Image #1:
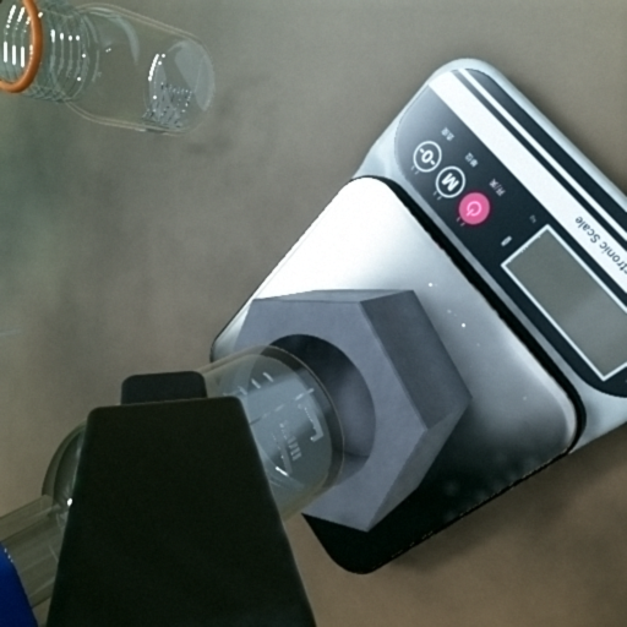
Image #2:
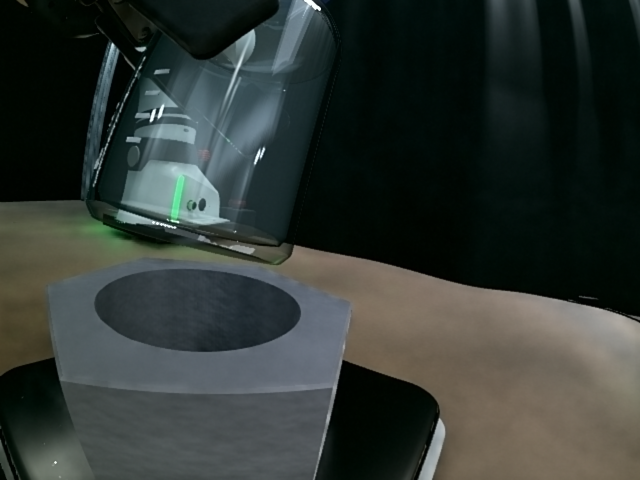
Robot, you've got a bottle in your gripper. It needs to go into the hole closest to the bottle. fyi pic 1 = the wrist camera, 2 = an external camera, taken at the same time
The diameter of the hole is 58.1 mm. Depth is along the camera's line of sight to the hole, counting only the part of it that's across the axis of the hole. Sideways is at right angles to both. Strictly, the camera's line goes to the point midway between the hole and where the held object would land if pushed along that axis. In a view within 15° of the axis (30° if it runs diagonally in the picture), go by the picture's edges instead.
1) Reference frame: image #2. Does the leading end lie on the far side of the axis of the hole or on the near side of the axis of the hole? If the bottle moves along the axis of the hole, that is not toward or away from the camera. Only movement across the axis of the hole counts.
Near side

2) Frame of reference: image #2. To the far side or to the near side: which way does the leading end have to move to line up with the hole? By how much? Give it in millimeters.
Far side, 2.7 mm

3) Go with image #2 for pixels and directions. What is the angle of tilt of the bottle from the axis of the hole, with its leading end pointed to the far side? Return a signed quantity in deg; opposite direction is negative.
-9.7

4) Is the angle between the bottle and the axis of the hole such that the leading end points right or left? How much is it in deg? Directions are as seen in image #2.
Left, 10.0°

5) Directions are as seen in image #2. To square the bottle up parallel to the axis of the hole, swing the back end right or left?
Left
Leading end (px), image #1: (288, 417)
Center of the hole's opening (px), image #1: (306, 411)
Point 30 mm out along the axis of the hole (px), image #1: (253, 435)
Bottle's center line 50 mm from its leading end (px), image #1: (162, 489)
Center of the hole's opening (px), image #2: (197, 298)
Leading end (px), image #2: (185, 241)
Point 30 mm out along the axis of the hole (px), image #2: (205, 189)
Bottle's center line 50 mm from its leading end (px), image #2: (240, 71)
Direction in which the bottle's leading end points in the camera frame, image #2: [-0.23, 0.97, -0.08]
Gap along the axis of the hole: 16.3 mm
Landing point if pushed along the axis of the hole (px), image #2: (183, 301)
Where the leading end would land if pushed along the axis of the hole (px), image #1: (315, 405)

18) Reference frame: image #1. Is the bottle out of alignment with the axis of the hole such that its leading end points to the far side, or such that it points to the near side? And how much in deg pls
Near side, 13.2°

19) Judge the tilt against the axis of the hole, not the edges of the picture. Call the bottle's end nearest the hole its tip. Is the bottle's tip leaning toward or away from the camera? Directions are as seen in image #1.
It's leaning toward the camera.
